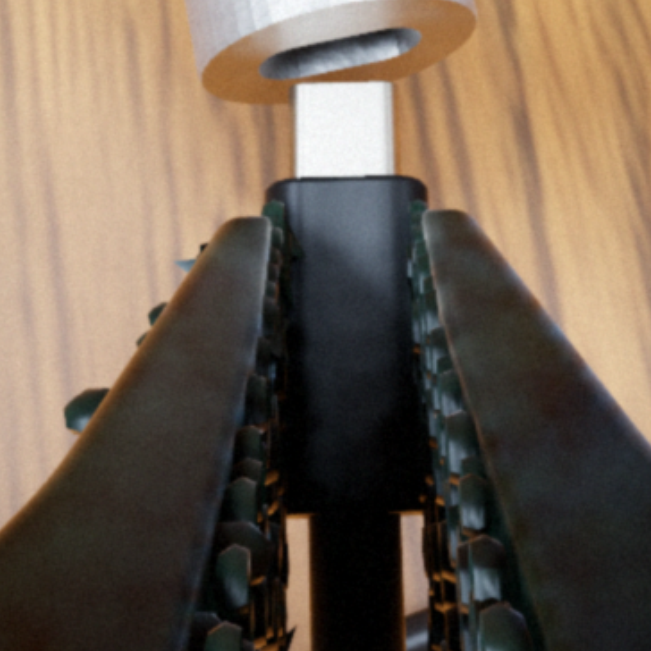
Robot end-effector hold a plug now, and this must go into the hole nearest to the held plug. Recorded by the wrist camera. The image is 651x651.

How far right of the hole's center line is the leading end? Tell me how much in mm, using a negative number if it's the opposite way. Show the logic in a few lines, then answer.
Leading end at (343, 86), hole at (340, 54)
Gap along the axis ≈ 2.6 mm
Pushed straight in, it lands at (336, 54)
Its miss has a component of 4.3 px left
Scale that way ≈ 13.06 px/mm
Offset = 4.3 / 13.06 = 0.3 mm
Answer: -0.3
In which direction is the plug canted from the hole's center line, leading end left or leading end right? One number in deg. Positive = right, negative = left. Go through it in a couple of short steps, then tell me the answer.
Leading end at (343, 86)
30 mm back along its center line: (354, 532)
If it were straight, that would be at (439, 521)
The difference has a component of 84.7 px left
At about 15.3 px/mm, that's 84.7 / 15.3 = 5.5 mm
Its tail end leans asin(5.5 / 30) = 11° that way, so its leading end points right
Answer: +11
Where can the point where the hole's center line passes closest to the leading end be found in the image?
(347, 86)
